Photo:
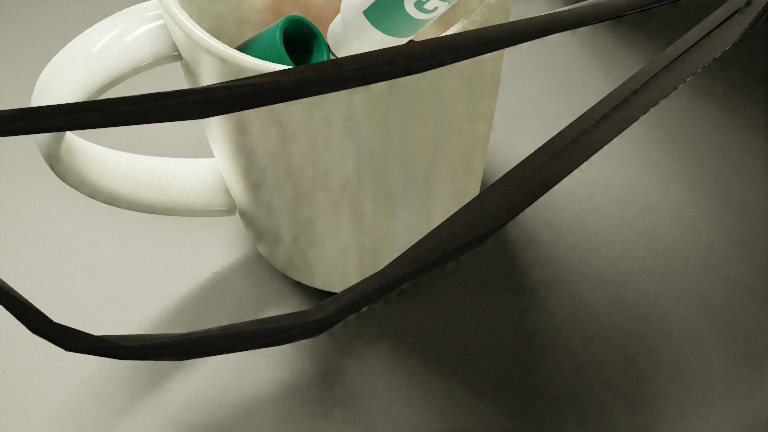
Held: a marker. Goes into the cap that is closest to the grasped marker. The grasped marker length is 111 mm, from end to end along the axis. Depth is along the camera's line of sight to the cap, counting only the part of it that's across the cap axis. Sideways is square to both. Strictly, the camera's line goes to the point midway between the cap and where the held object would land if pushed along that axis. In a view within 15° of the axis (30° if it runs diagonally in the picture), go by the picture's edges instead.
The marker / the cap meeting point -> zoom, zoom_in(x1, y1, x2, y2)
zoom_in(230, 0, 490, 260)
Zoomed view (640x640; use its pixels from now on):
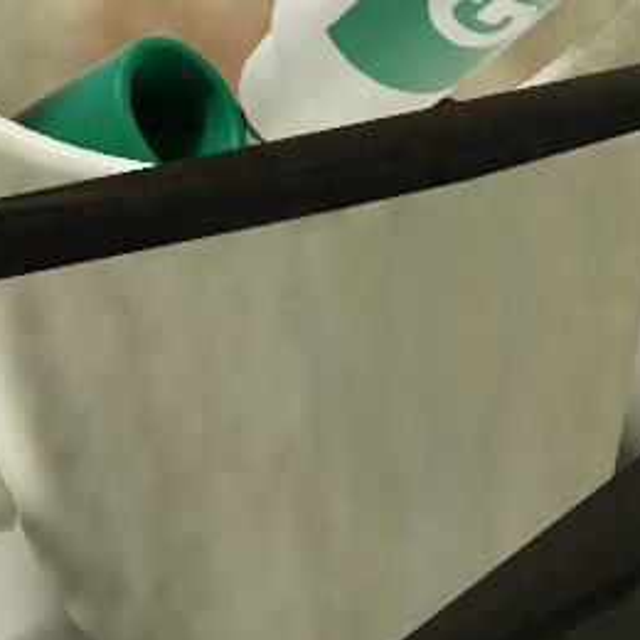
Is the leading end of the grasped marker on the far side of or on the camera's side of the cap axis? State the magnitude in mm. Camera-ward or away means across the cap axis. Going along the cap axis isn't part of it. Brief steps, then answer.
Leading end at (260, 127), cap at (184, 115)
Gap along the axis ≈ 3.4 mm
Pushed straight in, it lands at (237, 142)
Its miss has a component of 29.7 px away from the camera
Scale that way ≈ 6.97 px/mm
Offset = 29.7 / 6.97 = 4.3 mm
So: 4.3 mm to the far side
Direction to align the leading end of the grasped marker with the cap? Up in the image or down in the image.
Up
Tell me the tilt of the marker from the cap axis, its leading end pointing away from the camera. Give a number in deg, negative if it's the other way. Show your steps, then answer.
If it were straight, the marker would be seen about 50° from end-on
It's seen about 33° from end-on
Its back end leans 50 - 33 = 17° towards the camera, so its leading end points away from the camera
So: 17
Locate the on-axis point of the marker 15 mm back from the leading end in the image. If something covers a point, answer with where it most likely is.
(328, 67)
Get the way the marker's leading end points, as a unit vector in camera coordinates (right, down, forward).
[-0.42, 0.31, 0.85]
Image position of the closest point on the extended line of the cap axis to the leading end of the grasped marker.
(208, 100)
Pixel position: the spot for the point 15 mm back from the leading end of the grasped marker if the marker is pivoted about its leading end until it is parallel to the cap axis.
(366, 58)
